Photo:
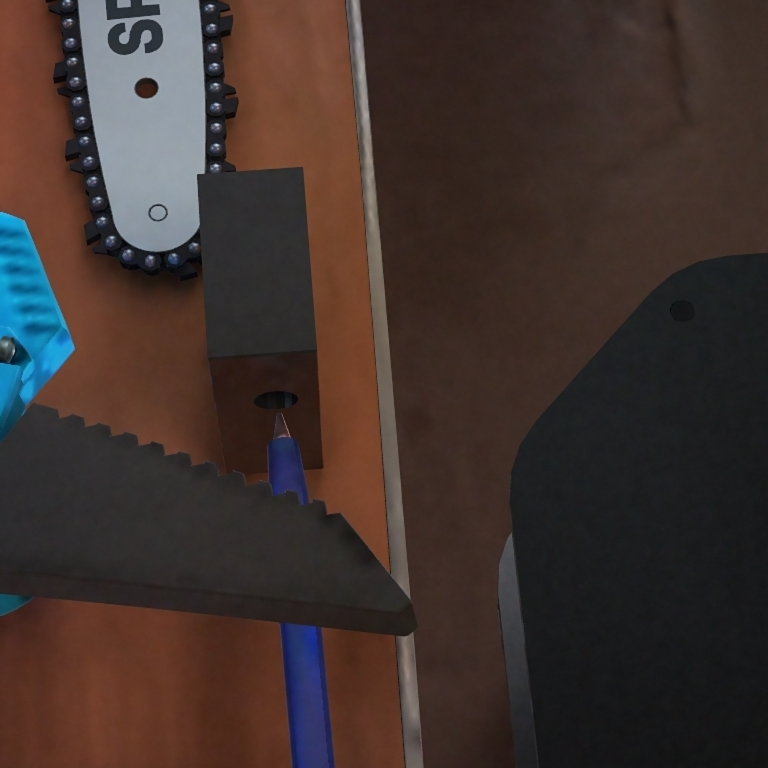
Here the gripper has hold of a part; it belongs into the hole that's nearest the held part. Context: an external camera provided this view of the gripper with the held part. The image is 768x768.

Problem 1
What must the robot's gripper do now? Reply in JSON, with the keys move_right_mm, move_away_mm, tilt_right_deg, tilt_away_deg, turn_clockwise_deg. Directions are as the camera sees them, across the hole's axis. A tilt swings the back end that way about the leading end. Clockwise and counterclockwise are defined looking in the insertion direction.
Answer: {"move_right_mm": -0.5, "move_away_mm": 0.0, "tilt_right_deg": -3, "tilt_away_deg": 5, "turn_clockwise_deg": 0}
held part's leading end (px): x=279, y=413
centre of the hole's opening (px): x=275, y=400
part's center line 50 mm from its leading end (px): x=303, y=608
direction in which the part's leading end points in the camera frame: [-0.13, -0.87, 0.47]
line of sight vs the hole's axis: 67°
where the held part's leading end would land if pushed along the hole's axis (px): x=278, y=400
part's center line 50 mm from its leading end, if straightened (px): x=293, y=616
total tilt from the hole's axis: 6°
